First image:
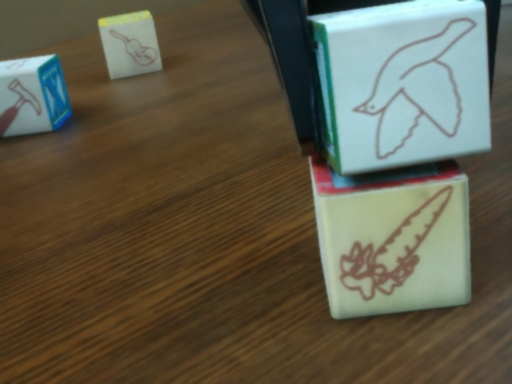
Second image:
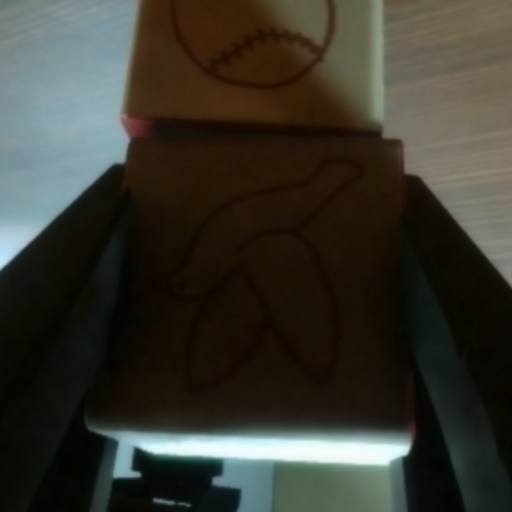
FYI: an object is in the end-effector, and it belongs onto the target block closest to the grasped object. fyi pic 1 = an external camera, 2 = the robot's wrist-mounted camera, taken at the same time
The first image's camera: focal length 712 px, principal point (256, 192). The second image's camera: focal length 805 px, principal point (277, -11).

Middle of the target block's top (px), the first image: (381, 161)
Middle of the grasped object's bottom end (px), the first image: (395, 150)
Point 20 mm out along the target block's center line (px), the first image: (374, 71)
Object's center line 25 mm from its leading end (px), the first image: (386, 32)
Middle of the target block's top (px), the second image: (252, 161)
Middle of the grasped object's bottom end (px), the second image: (276, 180)
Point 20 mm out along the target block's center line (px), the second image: (240, 332)
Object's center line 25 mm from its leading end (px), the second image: (264, 402)
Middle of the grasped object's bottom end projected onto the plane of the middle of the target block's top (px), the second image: (277, 163)
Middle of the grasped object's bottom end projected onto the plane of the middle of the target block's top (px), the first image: (396, 159)

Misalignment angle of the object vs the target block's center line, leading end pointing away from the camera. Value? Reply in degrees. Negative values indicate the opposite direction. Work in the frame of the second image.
+6

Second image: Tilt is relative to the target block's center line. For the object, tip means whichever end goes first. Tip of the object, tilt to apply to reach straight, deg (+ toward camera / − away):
6°

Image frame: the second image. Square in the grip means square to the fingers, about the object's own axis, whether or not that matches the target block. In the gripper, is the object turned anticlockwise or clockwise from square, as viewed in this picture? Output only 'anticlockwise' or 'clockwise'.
anticlockwise

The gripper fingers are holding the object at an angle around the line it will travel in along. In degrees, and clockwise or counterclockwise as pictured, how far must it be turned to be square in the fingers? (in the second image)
7 degrees, clockwise

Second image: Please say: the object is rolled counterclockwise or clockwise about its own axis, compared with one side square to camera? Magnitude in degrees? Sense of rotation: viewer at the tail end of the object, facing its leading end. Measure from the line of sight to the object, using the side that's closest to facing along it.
Counterclockwise, 7 degrees

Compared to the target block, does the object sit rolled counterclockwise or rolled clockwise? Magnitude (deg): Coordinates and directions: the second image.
Counterclockwise, 6 degrees

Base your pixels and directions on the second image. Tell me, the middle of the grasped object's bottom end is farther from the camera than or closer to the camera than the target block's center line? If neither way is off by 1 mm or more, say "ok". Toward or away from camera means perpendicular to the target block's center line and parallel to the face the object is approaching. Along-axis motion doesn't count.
ok
